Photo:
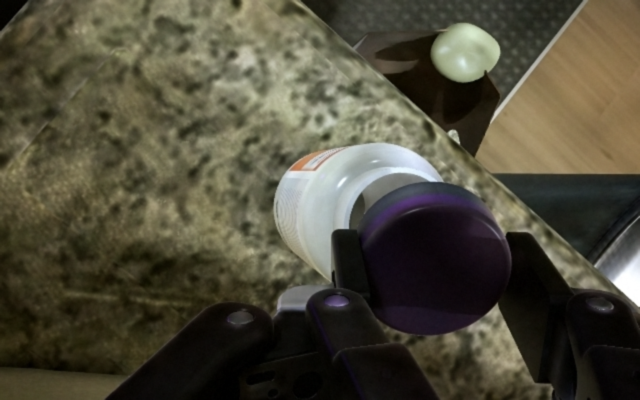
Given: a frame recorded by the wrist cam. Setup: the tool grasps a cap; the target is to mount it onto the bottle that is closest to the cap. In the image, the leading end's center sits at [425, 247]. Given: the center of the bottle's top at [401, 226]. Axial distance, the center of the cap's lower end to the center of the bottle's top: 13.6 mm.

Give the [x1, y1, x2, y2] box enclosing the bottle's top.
[344, 167, 456, 284]
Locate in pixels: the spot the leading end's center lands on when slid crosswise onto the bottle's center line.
[417, 230]
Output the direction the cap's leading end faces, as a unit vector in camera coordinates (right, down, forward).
[-0.02, -0.44, 0.90]
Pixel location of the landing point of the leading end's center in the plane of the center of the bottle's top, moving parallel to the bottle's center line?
[408, 242]
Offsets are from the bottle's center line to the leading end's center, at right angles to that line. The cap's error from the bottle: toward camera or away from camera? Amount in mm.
Away from camera, 3 mm.
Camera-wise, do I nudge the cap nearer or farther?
nearer
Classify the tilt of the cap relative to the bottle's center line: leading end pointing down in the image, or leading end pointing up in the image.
up
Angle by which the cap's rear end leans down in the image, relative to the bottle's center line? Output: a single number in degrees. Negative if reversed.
25
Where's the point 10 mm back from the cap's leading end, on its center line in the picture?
[431, 267]
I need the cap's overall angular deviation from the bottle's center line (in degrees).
26 deg
